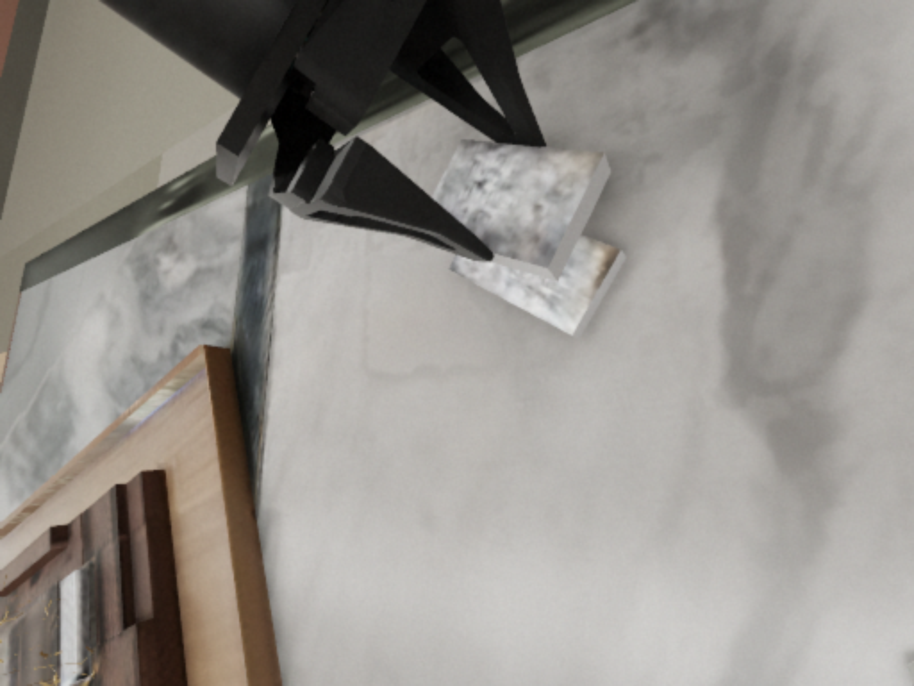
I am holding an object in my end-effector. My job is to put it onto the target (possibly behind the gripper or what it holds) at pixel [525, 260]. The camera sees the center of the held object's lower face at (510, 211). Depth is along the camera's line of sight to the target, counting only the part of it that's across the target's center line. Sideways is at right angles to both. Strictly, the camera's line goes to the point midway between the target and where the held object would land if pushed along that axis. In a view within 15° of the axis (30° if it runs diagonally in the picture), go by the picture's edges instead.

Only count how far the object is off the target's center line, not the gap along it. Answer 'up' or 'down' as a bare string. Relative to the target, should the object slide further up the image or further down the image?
down
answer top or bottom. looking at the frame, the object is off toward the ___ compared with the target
top
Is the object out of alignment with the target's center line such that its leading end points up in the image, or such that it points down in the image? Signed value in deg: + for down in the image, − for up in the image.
7
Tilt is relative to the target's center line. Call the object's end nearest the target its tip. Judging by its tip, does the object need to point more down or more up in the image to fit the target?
up
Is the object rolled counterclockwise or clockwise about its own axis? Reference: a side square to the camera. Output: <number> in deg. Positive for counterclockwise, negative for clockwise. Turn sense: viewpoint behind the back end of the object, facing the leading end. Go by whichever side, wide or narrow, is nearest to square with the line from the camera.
32
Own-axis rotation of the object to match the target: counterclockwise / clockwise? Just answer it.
Clockwise
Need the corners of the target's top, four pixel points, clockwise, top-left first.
(485, 197), (622, 249), (572, 336), (447, 269)
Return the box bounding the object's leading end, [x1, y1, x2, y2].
[428, 155, 611, 281]
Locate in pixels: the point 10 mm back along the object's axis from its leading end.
(501, 198)
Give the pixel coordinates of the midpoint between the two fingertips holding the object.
(512, 206)
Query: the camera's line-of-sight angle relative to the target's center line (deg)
31°
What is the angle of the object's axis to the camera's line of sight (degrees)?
42°
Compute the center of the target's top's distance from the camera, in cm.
22.7 cm
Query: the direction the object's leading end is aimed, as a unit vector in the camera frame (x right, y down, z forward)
[0.50, 0.30, 0.81]
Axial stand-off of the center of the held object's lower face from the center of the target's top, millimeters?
23.0 mm
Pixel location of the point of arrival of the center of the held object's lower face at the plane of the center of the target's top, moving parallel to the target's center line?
(531, 230)
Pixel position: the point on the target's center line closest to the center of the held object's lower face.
(503, 244)
